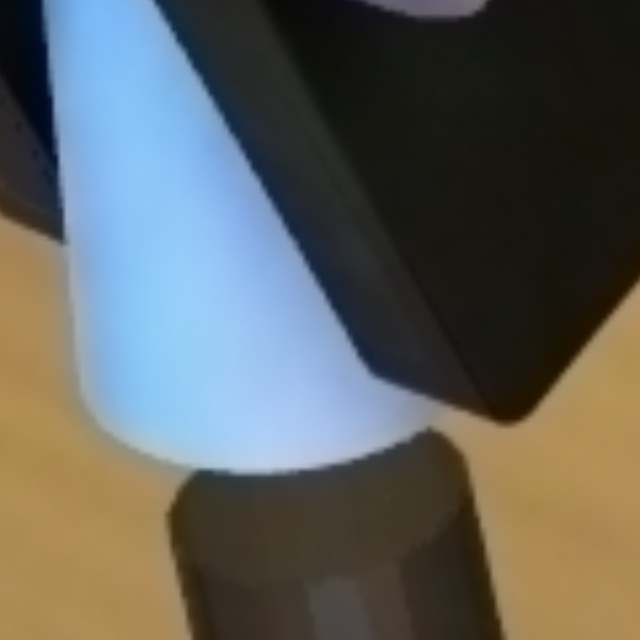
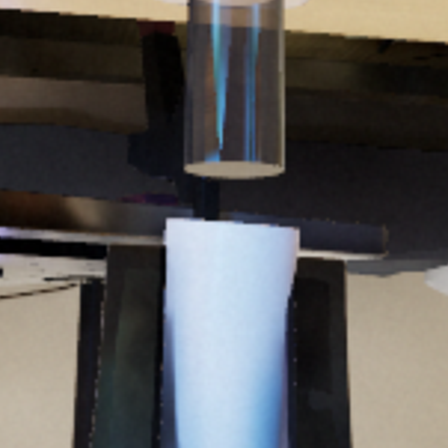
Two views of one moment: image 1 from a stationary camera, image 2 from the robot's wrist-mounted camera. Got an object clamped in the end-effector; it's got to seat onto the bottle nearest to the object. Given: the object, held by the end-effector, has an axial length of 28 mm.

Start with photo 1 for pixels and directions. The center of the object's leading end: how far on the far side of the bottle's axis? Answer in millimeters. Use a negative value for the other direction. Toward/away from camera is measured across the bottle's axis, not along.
-0.4
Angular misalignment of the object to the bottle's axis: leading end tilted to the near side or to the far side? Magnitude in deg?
1 degree to the near side
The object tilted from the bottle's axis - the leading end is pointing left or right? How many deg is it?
6 degrees left
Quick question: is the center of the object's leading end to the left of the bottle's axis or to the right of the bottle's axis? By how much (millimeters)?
0.3 mm left
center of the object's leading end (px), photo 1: [281, 367]
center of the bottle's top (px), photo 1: [317, 497]
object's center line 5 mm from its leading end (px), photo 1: [271, 266]
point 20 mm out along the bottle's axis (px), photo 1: [232, 106]
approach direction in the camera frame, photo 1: [0.18, 0.85, 0.50]
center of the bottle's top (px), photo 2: [234, 170]
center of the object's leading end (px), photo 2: [233, 224]
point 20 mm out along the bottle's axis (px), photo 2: [232, 328]
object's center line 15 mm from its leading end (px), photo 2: [224, 345]
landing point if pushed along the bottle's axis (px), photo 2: [233, 169]
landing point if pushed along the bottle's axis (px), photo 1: [311, 503]
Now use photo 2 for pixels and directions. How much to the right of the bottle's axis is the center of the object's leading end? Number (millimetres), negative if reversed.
-0.1
